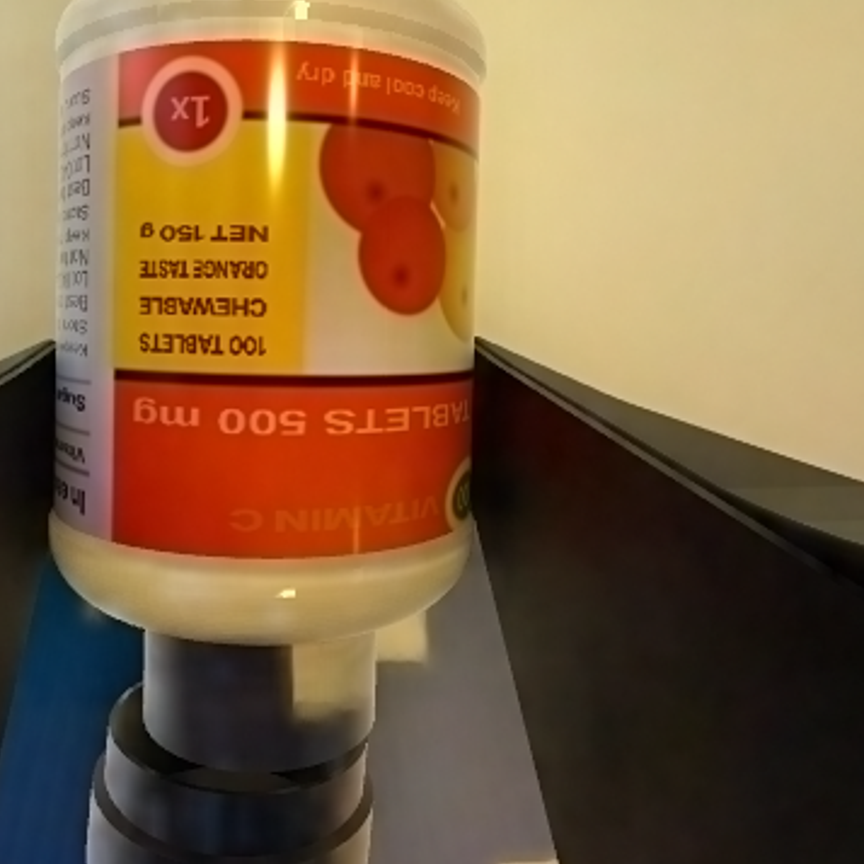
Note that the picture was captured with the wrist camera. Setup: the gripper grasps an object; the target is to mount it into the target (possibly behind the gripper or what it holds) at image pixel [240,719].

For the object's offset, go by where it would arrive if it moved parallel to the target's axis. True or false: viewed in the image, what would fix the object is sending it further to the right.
False
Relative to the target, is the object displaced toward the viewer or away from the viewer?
Toward the viewer
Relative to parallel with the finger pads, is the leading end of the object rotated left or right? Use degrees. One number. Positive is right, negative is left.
-2
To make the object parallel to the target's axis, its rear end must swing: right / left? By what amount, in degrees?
right, 4°
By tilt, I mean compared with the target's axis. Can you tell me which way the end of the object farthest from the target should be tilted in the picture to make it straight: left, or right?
Right
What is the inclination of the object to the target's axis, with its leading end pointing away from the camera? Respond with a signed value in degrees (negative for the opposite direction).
1
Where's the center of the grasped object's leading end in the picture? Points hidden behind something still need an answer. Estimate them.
x=259, y=707
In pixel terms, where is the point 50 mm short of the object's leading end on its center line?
x=267, y=349
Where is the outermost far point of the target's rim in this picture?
x=245, y=666
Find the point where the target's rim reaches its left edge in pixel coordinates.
x=117, y=709
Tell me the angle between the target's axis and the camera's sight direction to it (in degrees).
63°
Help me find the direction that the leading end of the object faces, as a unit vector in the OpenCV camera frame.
[-0.02, 1.00, 0.03]
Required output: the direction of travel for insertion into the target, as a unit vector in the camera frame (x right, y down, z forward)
[-0.09, 1.00, 0.02]
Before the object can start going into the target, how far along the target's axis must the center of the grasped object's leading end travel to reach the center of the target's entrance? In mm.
2.9 mm
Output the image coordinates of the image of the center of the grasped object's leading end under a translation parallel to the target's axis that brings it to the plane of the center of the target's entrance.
x=258, y=727
